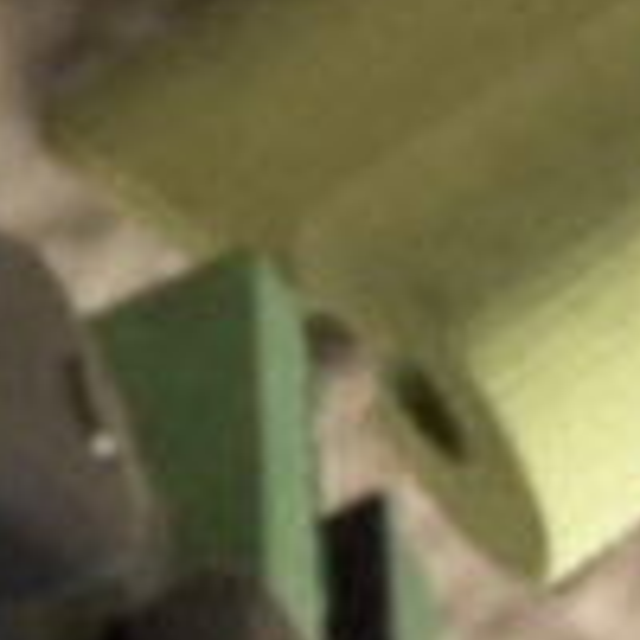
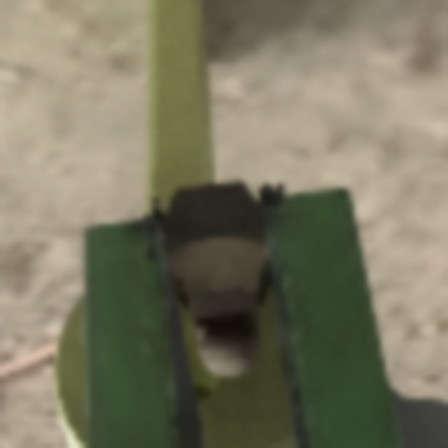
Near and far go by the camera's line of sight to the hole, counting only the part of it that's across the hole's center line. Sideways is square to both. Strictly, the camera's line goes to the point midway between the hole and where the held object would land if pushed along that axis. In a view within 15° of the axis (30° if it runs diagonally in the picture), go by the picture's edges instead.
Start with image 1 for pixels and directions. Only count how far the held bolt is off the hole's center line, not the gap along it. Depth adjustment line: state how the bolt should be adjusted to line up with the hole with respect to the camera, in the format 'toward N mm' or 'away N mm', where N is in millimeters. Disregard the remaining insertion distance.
away 2.3 mm
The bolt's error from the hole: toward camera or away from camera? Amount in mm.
Toward camera, 2.3 mm.
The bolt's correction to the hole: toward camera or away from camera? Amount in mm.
Away from camera, 2.3 mm.
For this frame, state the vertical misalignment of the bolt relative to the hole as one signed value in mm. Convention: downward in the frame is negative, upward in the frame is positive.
+4.5 mm
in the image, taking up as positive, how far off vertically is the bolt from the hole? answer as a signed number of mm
+4.5 mm
